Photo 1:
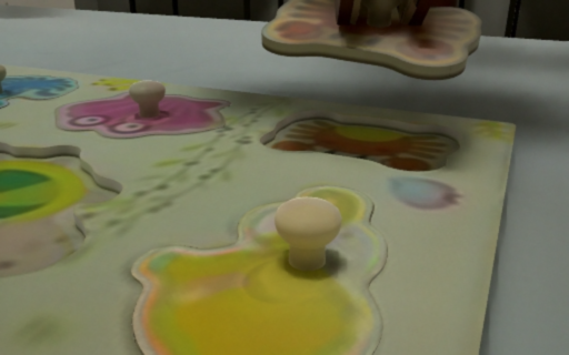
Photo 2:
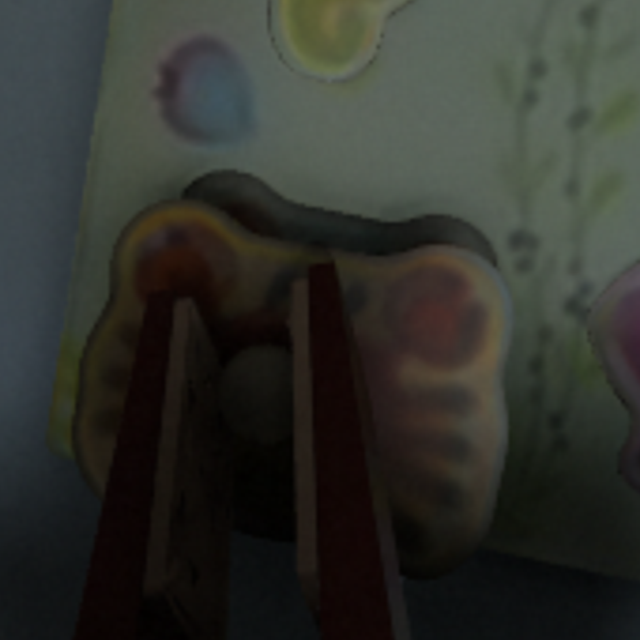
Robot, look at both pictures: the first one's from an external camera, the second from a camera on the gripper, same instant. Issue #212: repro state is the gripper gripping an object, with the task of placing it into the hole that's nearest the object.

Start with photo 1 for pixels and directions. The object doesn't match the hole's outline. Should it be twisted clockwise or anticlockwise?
clockwise

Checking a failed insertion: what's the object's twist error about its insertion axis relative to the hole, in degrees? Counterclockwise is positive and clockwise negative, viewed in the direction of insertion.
3°

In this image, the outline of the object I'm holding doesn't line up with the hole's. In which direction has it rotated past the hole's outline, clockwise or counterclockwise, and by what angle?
Counterclockwise, 3°.

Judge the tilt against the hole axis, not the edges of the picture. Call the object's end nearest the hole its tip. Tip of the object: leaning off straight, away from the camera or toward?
Away

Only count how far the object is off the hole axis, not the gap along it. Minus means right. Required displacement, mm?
1 mm

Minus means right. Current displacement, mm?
-1 mm
